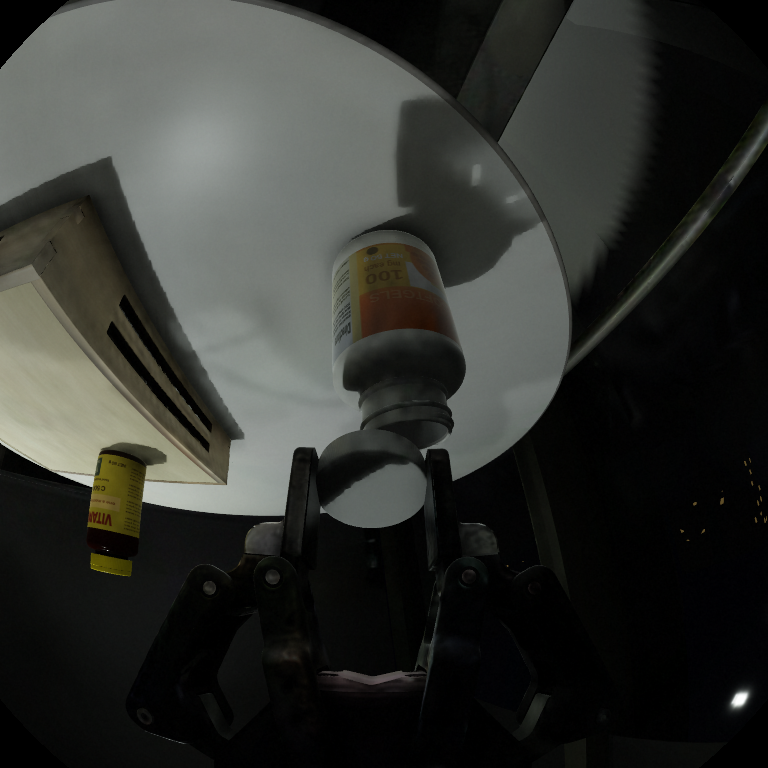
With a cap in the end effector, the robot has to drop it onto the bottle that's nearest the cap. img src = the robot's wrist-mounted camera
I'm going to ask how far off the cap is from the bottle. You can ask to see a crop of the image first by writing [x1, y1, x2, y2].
[240, 320, 500, 580]
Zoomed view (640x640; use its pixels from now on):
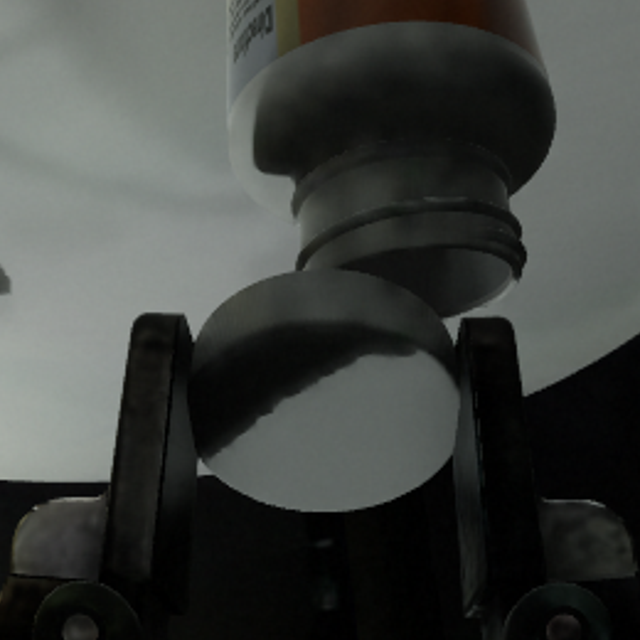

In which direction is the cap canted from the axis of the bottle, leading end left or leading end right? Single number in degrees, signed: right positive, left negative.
+1.1

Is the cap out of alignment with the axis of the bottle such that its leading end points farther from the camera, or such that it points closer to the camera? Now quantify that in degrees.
Farther, 31.0°

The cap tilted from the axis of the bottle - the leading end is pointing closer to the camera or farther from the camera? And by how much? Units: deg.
Farther, 31.0°
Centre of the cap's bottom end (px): [324, 375]
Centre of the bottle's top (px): [414, 292]
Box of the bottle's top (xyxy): [304, 244, 523, 329]
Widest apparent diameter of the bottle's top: 220 px
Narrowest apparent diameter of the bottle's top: 81 px
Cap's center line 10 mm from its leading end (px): [324, 423]
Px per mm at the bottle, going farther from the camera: 2.3
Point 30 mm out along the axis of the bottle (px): [438, 478]
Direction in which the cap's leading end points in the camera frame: [-0.03, -0.47, 0.88]
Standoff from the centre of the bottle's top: 0.0126 m
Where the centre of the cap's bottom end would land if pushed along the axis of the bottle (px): [317, 299]
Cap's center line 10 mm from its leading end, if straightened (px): [329, 439]
